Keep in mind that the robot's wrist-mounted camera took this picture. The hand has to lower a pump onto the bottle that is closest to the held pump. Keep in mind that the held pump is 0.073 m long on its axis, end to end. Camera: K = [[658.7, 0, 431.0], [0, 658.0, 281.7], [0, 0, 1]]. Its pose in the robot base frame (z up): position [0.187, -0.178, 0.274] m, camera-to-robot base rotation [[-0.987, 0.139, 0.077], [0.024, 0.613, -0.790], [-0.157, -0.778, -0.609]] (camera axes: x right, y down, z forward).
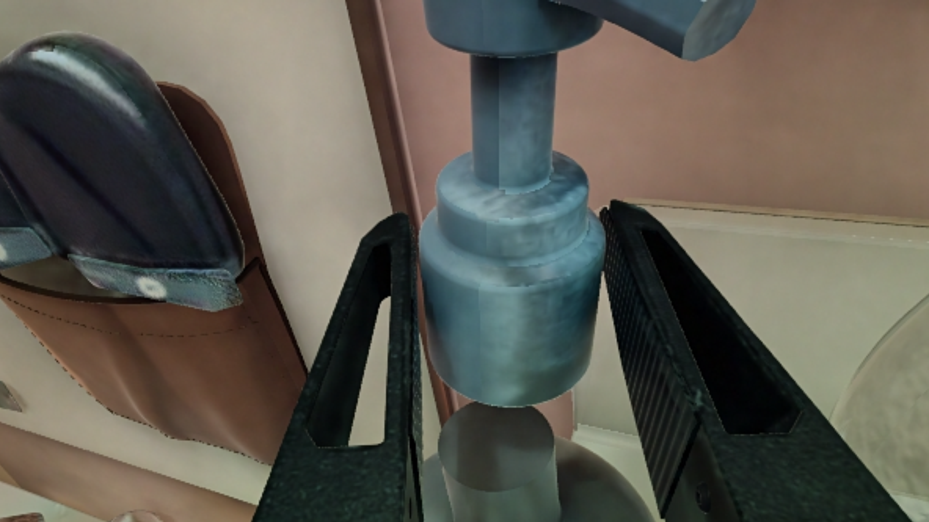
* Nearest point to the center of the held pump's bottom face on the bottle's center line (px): (482, 359)
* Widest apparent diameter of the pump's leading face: 163 px
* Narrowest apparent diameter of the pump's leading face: 114 px
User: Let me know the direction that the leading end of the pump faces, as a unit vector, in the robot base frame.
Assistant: [0.09, -0.02, -1.00]
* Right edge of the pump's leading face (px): (589, 342)
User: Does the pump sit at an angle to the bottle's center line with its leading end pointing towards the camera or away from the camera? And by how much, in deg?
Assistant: 1 degree away
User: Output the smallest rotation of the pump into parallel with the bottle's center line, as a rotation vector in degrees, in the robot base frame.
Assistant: [1, 5, 0]
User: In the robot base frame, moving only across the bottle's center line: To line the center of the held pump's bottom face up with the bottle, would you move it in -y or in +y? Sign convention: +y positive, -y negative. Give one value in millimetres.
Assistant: 2
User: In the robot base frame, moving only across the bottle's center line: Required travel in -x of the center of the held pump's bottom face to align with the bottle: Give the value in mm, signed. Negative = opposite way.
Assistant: -5
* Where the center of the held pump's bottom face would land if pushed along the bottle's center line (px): (518, 429)
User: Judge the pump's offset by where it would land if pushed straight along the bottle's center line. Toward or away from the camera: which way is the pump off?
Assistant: Away from the camera
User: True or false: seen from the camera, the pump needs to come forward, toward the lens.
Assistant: True
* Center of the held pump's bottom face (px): (508, 347)
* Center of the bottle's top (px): (495, 441)
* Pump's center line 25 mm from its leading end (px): (510, 235)
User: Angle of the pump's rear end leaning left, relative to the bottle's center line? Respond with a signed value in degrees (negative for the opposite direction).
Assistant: -5
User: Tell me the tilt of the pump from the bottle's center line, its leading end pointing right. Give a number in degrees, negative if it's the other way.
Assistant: -5
